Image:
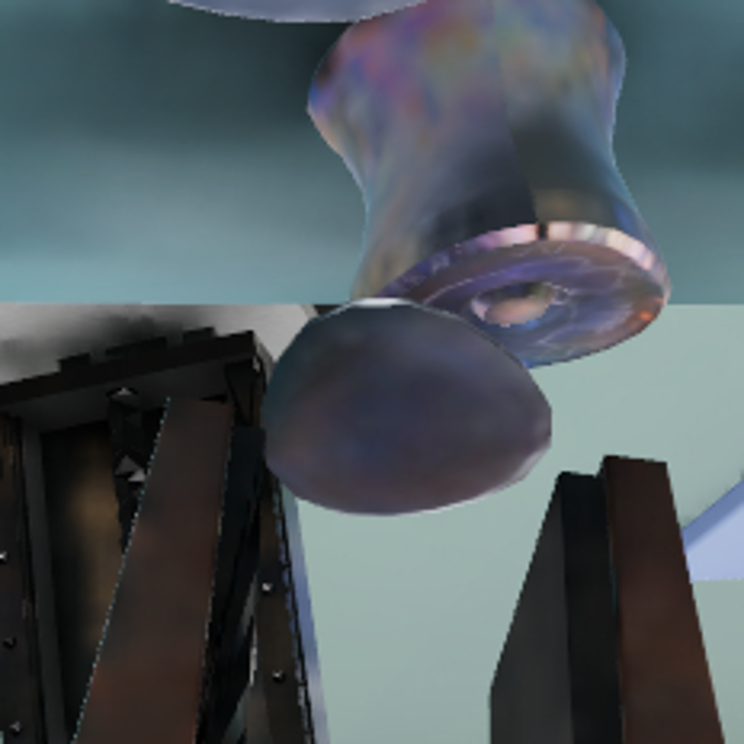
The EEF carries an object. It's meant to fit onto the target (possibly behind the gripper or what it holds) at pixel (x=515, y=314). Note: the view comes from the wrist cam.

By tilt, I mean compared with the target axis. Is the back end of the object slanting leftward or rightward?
It slants leftward.

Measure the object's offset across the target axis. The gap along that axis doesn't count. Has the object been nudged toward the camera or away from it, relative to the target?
Toward it

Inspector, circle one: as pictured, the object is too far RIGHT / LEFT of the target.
Left

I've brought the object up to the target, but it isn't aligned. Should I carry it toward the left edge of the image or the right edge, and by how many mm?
The right edge, 9.0 mm

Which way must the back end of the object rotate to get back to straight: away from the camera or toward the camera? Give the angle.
Away from the camera, 25.4°

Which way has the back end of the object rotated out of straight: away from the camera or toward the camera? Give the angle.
Toward the camera, 25.4°

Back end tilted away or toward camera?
toward
